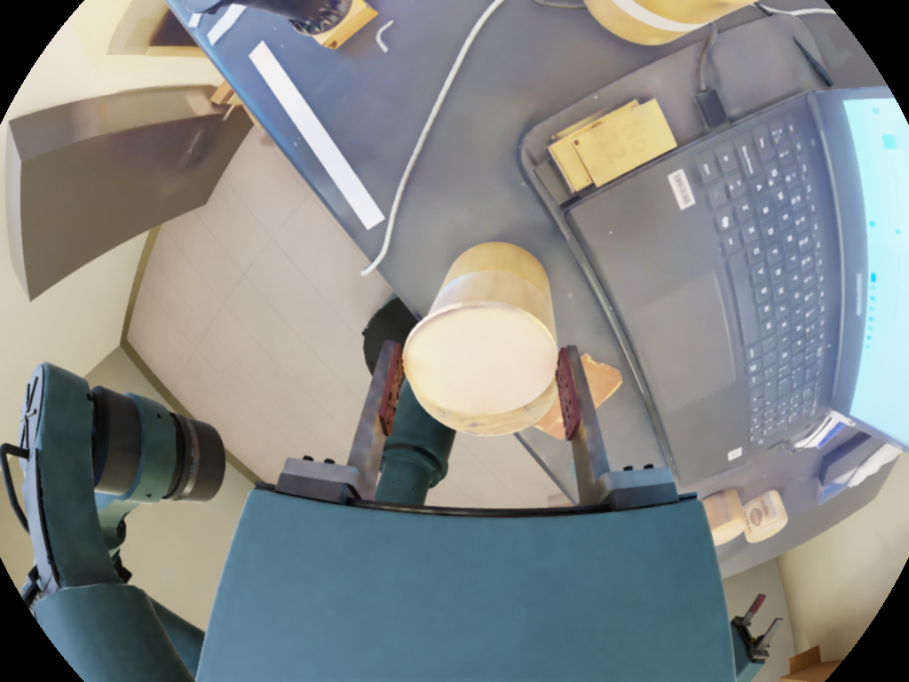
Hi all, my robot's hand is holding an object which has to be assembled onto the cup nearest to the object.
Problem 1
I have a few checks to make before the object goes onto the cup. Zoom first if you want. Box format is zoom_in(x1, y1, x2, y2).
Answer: zoom_in(330, 180, 640, 490)
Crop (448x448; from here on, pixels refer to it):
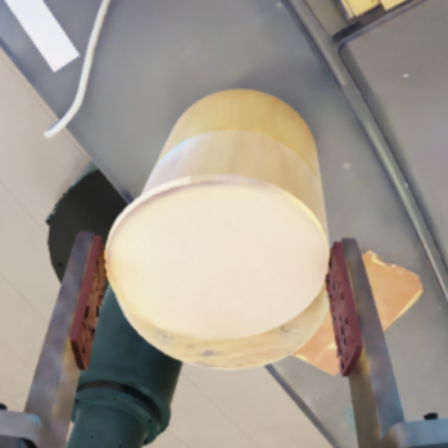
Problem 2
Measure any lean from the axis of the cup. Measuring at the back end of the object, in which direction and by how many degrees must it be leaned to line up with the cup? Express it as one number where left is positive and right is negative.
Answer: +7°
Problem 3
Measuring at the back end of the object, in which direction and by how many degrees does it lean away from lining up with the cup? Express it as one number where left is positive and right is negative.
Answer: -7°
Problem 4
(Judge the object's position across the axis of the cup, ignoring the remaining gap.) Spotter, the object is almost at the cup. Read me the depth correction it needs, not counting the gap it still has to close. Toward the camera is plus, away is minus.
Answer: -24.9 mm
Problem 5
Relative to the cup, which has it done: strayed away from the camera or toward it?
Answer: toward
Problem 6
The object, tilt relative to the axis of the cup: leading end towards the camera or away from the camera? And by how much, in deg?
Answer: towards, 6°
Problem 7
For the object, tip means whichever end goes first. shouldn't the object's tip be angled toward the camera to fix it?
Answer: no
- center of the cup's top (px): (218, 305)
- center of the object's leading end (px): (216, 265)
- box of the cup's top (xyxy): [121, 221, 318, 370]
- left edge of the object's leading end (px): (105, 256)
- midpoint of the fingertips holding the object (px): (217, 256)
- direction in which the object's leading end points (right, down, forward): [0.05, -0.65, 0.75]
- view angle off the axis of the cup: 42°
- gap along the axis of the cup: 8.8 mm
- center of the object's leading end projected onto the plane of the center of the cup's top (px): (219, 250)
